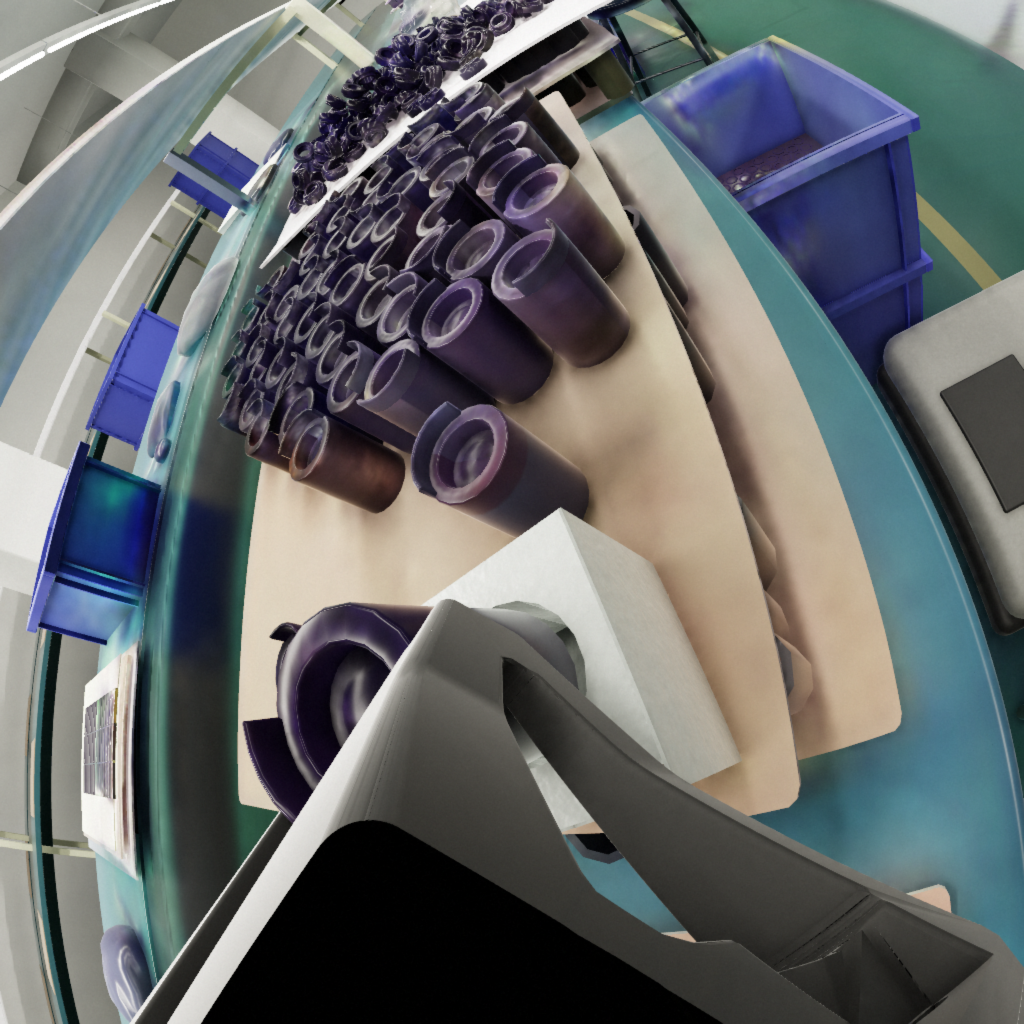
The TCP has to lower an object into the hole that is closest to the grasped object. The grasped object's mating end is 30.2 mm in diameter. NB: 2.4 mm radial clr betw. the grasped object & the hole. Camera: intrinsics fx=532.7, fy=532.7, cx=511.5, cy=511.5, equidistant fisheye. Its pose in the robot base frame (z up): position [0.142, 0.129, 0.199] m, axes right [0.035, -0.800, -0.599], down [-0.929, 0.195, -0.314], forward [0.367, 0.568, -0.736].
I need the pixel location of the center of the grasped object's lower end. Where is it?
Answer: (505, 686)
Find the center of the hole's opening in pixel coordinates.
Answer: (509, 686)
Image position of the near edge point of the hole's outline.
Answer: (586, 692)
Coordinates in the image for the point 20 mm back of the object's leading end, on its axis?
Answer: (447, 700)
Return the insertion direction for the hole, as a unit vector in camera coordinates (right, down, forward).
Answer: [0.60, 0.31, 0.74]
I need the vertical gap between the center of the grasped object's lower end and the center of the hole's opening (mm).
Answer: 3.8
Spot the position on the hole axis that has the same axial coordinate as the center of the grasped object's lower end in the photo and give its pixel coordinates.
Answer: (497, 684)
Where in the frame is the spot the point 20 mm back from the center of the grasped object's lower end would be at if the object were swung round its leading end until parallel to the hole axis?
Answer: (431, 678)
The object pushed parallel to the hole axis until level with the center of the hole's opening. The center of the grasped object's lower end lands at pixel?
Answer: (517, 687)
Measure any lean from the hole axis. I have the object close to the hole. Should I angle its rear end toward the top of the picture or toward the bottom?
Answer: Top
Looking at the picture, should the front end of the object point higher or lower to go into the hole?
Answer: lower
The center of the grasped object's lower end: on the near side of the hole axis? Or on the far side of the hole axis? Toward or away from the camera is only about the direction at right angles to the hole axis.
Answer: near side
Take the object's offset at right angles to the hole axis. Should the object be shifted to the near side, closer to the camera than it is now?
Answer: No
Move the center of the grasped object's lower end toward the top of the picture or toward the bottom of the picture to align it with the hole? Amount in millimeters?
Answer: 0.2 mm up
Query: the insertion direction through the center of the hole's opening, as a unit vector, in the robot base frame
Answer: [0.00, 0.00, -1.00]
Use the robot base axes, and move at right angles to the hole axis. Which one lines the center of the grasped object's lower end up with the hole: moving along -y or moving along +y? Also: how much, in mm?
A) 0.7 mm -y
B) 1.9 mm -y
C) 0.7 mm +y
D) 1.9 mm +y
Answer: D
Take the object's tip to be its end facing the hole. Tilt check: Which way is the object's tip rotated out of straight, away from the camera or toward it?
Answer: The tip is rotated 10° away from the camera.
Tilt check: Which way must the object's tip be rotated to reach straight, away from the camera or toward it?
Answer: The tip must be rotated 10° toward the camera.
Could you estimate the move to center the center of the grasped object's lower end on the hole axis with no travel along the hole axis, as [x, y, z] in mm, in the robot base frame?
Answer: [0.4, 1.9, 0.0]
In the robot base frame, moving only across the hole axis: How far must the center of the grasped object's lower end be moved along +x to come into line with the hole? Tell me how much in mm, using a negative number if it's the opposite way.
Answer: 0.4
